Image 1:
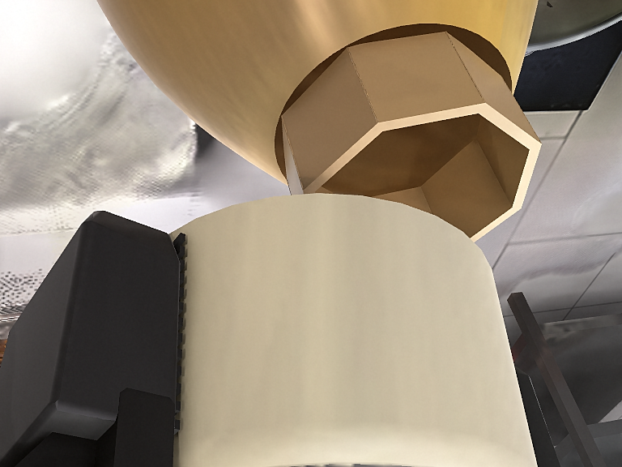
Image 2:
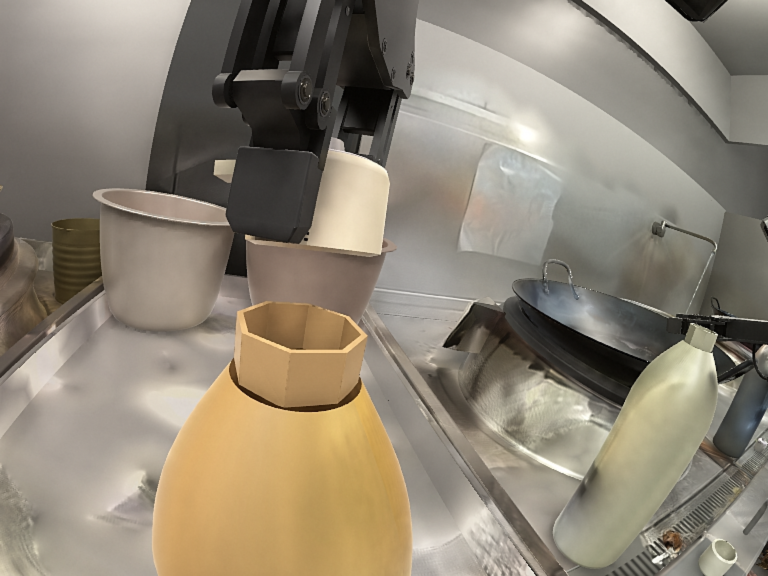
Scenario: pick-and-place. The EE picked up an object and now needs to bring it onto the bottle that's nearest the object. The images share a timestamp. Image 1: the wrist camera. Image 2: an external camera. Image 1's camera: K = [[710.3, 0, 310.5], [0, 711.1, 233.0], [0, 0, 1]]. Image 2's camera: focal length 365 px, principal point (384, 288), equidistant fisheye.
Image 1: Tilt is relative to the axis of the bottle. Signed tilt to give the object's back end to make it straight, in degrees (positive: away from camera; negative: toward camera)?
+3°
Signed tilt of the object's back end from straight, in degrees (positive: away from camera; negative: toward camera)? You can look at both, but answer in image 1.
-3°
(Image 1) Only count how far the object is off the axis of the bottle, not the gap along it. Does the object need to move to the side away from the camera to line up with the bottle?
Yes
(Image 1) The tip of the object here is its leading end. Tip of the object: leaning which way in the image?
Right
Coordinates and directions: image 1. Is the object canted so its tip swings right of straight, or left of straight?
Right
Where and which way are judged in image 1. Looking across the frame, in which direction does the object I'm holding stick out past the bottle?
To the left.
